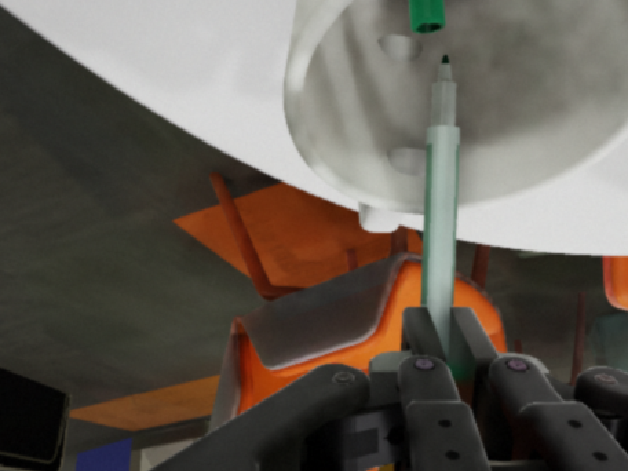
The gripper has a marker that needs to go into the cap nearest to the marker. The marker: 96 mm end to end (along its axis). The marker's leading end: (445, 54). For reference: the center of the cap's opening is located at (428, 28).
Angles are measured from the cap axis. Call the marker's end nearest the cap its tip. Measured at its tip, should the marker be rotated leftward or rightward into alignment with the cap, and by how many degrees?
Leftward, 6°
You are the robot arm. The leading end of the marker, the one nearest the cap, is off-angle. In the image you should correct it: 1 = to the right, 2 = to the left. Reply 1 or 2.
2
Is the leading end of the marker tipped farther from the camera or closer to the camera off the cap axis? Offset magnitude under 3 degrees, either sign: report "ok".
ok
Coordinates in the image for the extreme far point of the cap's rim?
(428, 32)
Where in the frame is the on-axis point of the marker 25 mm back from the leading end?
(442, 140)
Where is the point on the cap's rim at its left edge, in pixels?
(416, 30)
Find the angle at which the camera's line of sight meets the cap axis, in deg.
72
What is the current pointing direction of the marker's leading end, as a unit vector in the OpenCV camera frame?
[0.02, -1.00, -0.09]
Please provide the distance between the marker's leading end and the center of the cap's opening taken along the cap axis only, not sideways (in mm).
8.2
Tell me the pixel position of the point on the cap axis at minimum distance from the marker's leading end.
(430, 56)
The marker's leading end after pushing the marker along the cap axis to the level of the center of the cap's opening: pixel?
(443, 26)
